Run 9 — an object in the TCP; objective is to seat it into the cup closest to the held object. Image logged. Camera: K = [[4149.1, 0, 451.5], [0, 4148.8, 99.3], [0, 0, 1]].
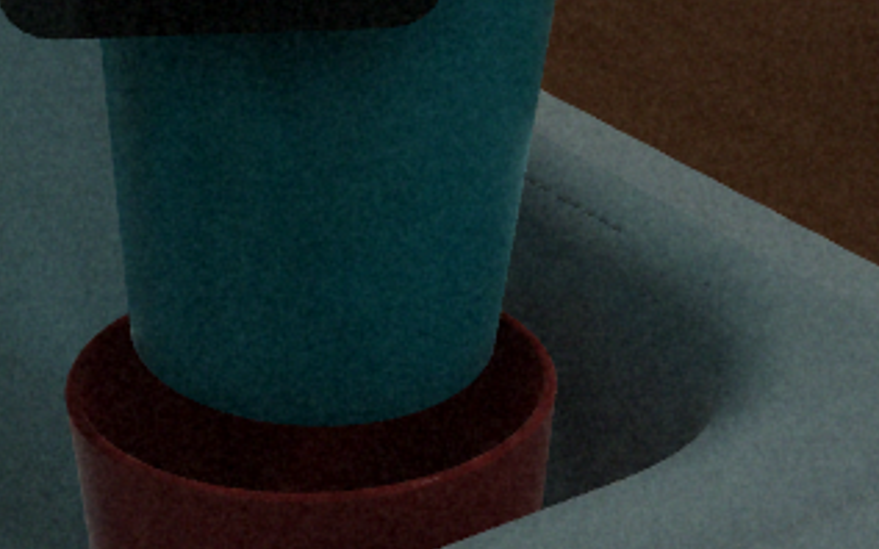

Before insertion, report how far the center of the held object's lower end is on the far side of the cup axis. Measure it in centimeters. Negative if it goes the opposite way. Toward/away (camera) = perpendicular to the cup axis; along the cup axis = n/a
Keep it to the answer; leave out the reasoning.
0.20
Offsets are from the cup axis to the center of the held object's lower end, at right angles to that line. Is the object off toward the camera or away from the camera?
away from the camera
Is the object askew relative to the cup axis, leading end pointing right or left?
Left
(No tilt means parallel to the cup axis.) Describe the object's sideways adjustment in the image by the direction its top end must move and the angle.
Left, 3°
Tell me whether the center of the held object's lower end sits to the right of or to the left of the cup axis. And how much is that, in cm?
Right, 0.02 cm
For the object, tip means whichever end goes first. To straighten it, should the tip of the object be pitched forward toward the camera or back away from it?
The tip should be pitched forward toward the camera.
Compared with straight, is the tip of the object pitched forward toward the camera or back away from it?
The tip is pitched back away from the camera.
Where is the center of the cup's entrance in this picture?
(311, 377)
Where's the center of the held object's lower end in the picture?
(313, 332)
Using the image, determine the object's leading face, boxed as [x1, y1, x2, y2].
[130, 243, 496, 427]
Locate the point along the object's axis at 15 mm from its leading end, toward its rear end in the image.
(318, 176)
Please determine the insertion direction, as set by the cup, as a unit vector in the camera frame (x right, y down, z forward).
[0.01, 0.91, 0.41]
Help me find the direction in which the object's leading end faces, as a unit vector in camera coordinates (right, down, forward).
[-0.05, 0.89, 0.45]
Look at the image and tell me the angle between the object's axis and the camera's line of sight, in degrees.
60°
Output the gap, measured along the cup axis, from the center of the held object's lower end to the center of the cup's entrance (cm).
0.33 cm
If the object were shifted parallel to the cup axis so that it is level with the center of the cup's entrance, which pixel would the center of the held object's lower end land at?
(313, 366)
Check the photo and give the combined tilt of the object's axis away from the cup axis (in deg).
4°
